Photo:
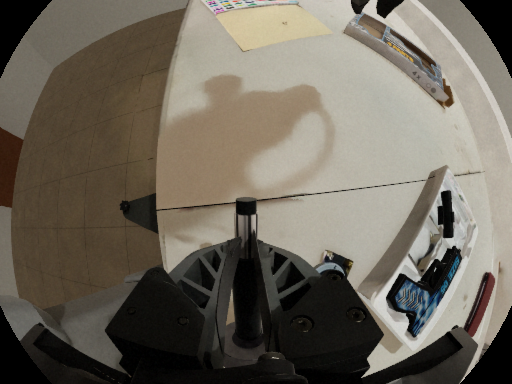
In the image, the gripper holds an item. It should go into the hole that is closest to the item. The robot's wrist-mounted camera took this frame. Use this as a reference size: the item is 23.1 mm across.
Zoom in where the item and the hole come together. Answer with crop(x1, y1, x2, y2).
crop(190, 240, 320, 370)
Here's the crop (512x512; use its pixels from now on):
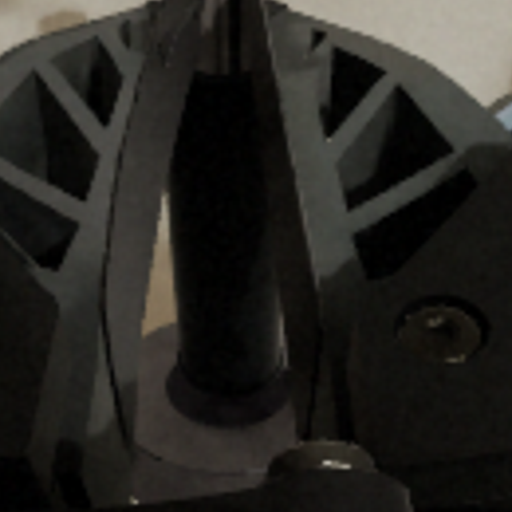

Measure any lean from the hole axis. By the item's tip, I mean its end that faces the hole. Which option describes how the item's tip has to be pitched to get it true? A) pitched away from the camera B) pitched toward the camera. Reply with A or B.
B

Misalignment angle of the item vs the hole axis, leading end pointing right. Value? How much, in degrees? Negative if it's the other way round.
-1
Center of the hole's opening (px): x=228, y=384
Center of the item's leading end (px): x=230, y=358
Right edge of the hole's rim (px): x=291, y=381
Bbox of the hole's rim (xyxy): [165, 345, 292, 428]
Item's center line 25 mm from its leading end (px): x=228, y=286
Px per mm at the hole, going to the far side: 3.0
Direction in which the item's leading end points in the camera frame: [0.00, 0.98, 0.18]
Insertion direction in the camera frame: [0.01, 1.00, 0.06]
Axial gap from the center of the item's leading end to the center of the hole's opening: 8.0 mm
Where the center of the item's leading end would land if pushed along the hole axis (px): x=231, y=382
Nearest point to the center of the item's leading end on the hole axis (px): x=227, y=361
